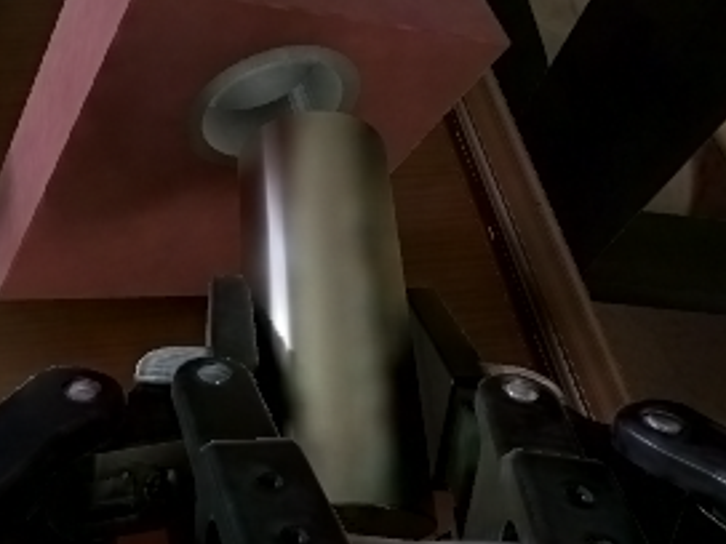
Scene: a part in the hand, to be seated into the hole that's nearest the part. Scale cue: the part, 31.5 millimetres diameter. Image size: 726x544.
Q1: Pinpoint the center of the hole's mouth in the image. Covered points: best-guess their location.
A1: (272, 111)
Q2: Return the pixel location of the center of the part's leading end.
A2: (311, 159)
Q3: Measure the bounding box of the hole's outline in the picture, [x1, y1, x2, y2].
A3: [202, 59, 342, 156]
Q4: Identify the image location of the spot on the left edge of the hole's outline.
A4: (205, 138)
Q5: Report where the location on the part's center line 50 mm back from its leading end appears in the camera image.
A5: (328, 375)
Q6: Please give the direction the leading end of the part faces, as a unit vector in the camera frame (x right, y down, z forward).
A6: [0.01, -0.84, 0.55]
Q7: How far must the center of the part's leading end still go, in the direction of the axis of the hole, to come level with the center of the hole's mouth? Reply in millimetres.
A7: 15 mm
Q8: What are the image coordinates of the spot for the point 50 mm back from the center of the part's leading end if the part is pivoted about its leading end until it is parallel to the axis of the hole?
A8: (396, 371)
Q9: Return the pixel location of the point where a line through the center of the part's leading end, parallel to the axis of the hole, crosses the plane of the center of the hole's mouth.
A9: (290, 105)
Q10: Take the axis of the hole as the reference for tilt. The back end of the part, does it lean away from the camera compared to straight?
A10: No
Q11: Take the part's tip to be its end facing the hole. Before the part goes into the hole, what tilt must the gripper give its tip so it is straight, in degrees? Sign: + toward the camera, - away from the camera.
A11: +7°
